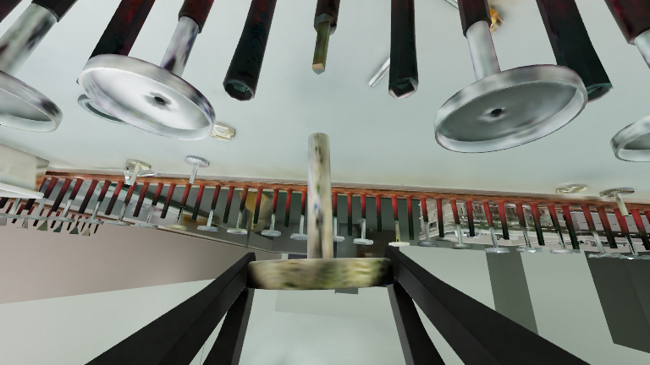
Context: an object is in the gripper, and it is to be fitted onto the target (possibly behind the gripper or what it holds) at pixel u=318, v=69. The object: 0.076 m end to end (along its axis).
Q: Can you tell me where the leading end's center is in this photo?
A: (318, 138)
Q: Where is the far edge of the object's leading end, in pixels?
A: (318, 143)
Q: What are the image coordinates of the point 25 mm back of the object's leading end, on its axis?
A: (319, 178)
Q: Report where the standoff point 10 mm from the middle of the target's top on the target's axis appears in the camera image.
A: (317, 81)
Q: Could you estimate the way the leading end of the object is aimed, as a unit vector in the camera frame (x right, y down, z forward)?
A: [-0.02, -0.94, 0.35]
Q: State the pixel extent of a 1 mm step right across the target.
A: 1.6
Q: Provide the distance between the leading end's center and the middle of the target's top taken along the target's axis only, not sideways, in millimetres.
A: 46.1
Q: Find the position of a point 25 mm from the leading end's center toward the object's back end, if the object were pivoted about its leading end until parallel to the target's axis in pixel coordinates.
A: (315, 178)
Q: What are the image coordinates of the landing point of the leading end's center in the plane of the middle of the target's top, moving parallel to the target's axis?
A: (324, 76)
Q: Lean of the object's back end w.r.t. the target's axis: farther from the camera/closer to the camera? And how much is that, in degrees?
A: 1° closer
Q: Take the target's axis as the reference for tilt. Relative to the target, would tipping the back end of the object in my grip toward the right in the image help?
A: No
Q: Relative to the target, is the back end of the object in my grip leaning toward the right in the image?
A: Yes
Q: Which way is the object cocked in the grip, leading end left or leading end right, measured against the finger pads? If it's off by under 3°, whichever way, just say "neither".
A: neither
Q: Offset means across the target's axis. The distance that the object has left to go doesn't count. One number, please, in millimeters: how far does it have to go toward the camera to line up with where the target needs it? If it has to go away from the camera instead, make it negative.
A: +5.3 mm
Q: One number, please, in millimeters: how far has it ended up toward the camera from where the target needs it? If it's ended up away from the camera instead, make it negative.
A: -5.3 mm
